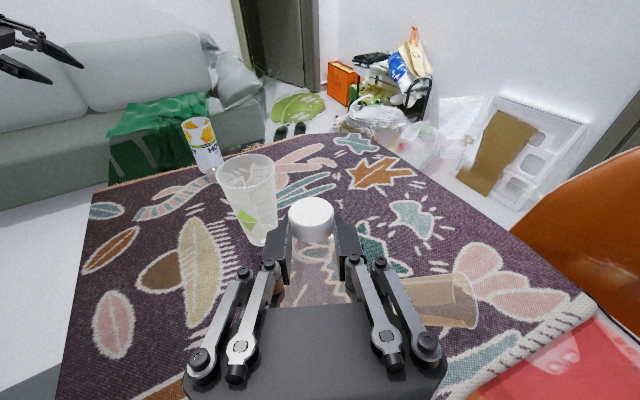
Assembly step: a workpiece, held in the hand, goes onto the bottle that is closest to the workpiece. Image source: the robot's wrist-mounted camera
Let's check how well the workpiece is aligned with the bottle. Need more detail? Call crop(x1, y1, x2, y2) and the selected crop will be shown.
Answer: crop(270, 190, 370, 290)
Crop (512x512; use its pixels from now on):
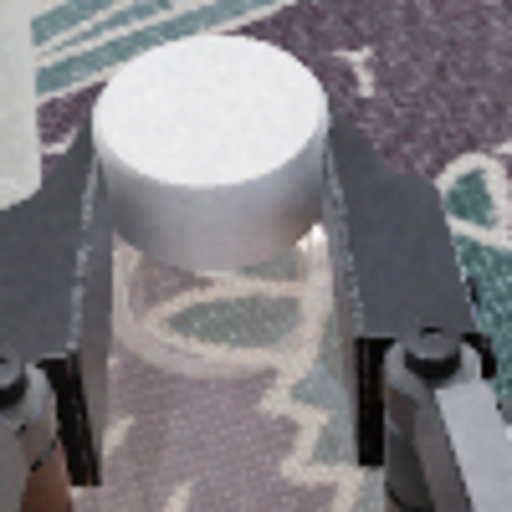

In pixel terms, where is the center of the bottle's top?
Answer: (219, 267)

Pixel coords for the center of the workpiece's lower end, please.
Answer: (216, 184)

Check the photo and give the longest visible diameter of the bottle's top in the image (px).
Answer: 239

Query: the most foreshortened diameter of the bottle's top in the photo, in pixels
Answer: 191

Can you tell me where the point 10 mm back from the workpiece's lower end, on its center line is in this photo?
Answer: (212, 134)

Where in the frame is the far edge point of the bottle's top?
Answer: (213, 178)

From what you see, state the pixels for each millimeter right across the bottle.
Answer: 6.5

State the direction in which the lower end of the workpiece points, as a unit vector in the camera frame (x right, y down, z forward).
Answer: [0.04, 0.76, 0.65]

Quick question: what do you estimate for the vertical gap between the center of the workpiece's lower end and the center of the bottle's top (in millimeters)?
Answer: 19.5

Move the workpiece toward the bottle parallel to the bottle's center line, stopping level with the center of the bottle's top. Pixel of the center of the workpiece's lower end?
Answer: (221, 269)

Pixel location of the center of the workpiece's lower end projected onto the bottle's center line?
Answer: (213, 183)

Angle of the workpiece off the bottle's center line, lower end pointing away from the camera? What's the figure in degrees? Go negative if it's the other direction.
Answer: -3
